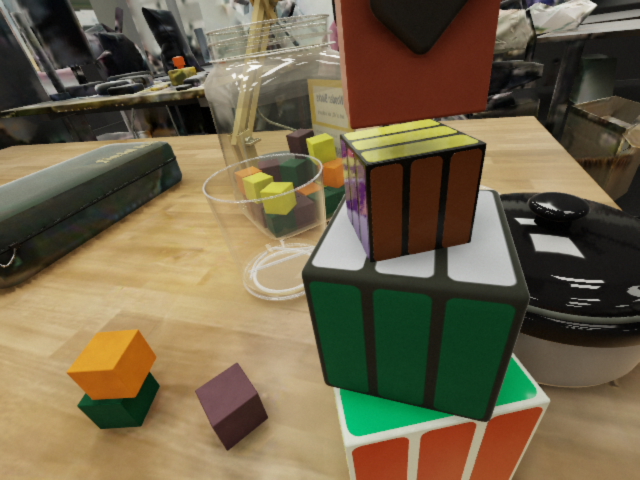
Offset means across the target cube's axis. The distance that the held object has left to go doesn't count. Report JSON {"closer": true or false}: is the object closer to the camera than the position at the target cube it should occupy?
{"closer": true}
